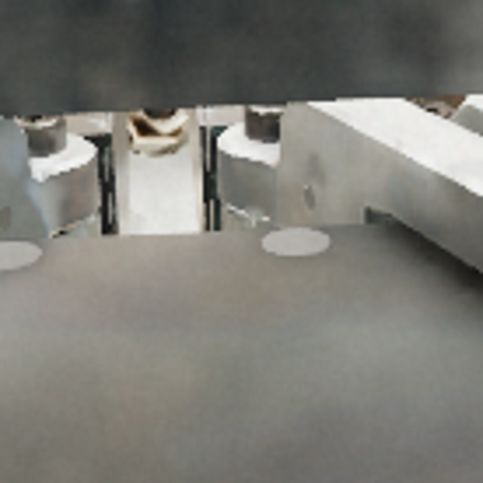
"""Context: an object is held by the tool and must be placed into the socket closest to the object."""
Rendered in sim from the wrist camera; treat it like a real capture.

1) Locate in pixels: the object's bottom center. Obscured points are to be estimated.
(155, 111)

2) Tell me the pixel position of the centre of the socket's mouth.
(167, 172)

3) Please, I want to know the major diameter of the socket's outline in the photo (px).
110

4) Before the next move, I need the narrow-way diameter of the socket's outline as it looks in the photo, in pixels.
101

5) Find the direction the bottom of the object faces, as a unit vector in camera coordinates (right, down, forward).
[-0.09, 0.13, 0.99]

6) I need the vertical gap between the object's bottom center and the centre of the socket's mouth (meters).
0.0206

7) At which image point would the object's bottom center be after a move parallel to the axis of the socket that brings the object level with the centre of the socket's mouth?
(142, 162)

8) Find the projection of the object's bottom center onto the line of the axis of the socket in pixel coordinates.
(183, 122)

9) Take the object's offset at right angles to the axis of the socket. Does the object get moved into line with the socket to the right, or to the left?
right

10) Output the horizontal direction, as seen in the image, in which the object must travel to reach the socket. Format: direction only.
right

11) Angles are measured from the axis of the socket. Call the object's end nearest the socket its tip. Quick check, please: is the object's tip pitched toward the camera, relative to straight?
No
